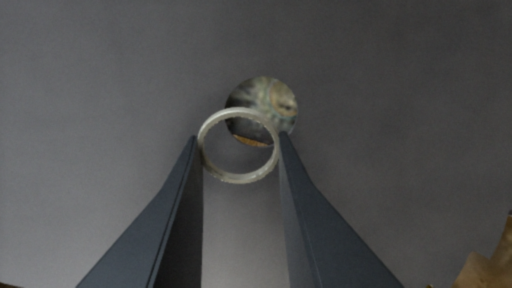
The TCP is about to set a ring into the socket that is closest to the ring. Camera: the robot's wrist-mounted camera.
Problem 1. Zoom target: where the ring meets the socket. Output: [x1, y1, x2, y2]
[110, 0, 330, 220]
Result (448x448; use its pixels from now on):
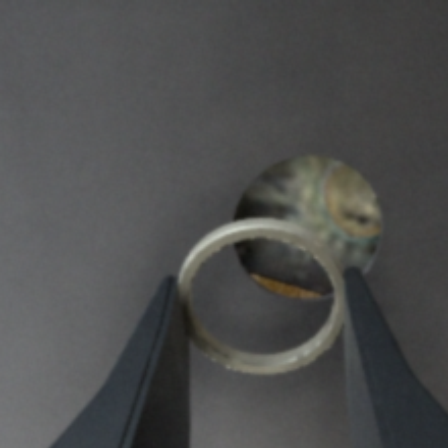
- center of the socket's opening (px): (308,231)
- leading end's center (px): (263,295)
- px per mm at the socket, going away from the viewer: 4.8
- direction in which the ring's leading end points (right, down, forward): [-0.02, -0.50, 0.87]
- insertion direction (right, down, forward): [-0.09, -0.37, 0.92]
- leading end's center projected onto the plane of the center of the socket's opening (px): (259,265)
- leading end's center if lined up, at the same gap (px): (318,258)
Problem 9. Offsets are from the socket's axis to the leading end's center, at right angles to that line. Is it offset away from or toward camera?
Away
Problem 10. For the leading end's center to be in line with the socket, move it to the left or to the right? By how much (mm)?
right, 11.2 mm
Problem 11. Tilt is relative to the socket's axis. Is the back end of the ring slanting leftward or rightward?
It slants leftward.
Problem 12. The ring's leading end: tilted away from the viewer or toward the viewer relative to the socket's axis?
toward
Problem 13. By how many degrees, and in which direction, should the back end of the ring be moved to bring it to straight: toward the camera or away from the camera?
7°, toward the camera
